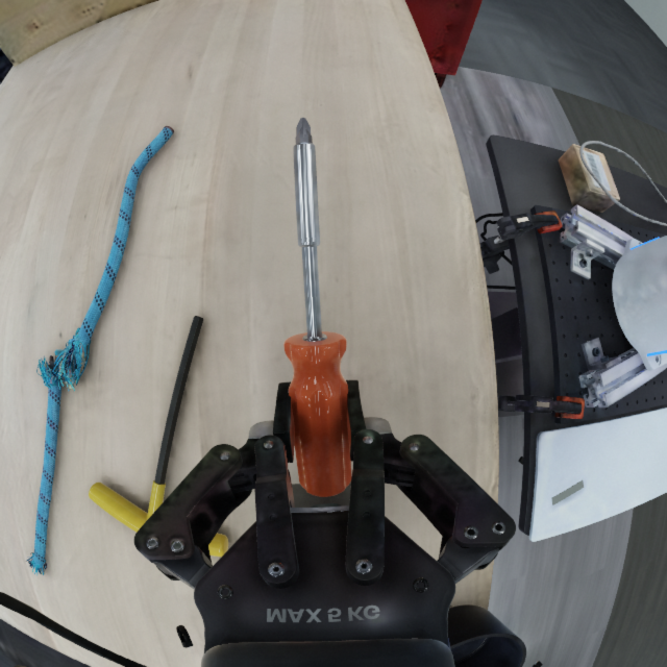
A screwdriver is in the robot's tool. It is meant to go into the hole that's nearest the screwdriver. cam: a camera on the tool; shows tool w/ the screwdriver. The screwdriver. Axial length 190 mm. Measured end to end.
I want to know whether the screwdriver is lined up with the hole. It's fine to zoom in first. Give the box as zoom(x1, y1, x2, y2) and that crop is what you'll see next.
zoom(180, 300, 510, 630)
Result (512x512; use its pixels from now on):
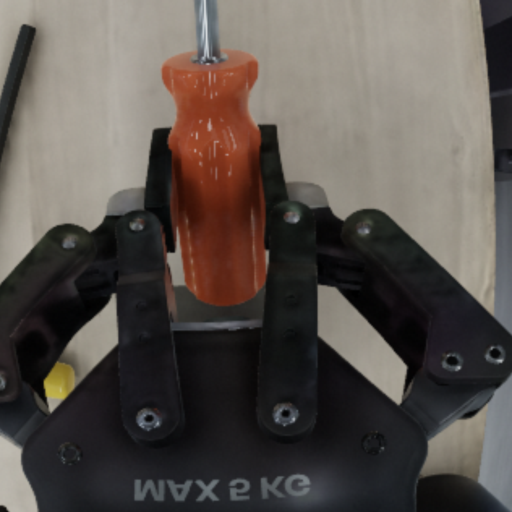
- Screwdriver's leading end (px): (226, 285)
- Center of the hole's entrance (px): (227, 343)
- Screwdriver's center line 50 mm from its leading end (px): (216, 165)
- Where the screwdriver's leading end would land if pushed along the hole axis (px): (228, 307)
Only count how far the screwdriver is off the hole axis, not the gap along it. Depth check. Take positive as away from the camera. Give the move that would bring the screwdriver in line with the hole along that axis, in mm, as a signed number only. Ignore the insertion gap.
-20.0
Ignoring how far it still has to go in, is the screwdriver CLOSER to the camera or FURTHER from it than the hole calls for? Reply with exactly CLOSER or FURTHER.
FURTHER
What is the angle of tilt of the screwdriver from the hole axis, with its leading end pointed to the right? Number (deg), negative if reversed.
-1
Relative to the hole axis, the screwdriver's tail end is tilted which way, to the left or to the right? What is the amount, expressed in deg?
Right, 1°
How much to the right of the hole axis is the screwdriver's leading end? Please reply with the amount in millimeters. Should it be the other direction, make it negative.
2.0
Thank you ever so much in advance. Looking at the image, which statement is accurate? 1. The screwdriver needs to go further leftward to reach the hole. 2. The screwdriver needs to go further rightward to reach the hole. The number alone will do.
1
